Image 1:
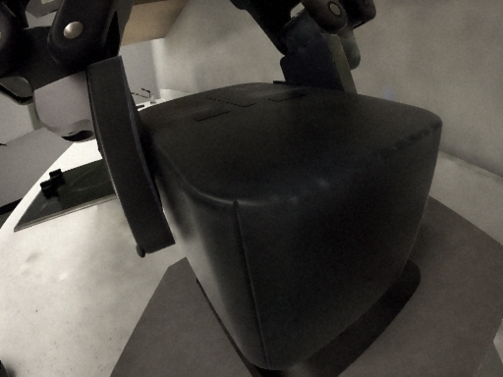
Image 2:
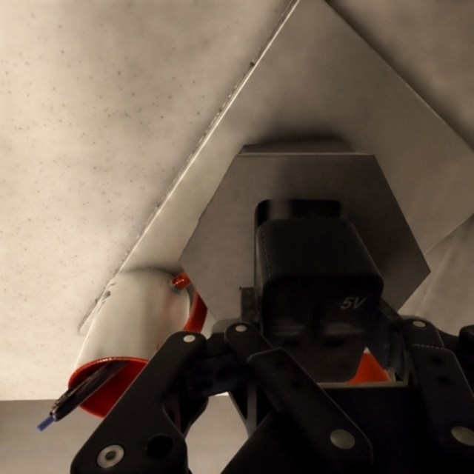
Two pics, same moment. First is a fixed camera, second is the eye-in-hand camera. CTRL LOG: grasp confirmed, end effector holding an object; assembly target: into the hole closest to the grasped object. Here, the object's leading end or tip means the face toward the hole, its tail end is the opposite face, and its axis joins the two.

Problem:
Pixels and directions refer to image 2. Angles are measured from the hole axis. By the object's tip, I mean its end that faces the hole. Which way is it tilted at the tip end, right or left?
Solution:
left
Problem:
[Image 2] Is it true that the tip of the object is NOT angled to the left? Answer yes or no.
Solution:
no
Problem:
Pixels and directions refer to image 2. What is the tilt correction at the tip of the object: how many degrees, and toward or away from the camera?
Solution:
21° away from the camera
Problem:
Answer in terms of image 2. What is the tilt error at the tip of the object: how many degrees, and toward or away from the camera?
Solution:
21° toward the camera
